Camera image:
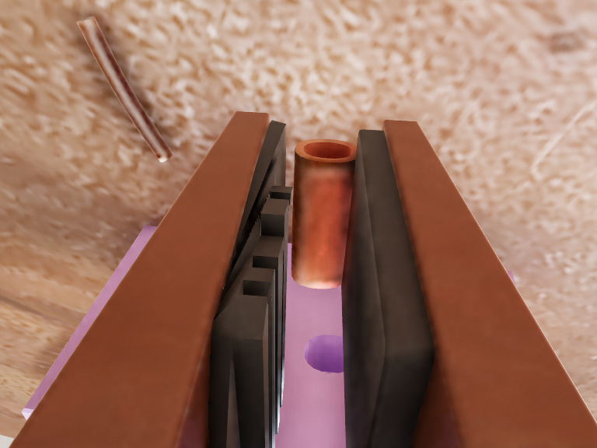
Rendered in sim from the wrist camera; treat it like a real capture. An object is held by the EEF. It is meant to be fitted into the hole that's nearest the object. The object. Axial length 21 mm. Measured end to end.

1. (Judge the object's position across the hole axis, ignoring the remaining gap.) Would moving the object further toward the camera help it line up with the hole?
No
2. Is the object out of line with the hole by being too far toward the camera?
Yes
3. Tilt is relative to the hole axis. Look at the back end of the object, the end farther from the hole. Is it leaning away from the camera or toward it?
Away
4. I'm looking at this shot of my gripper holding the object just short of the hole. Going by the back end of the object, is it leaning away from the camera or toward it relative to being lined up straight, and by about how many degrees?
Away from the camera, 5°
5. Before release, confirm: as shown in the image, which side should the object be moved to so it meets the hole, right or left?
Right
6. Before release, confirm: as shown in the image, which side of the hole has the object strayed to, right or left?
Left
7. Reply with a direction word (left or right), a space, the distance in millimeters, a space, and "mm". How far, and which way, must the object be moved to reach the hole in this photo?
right 3 mm
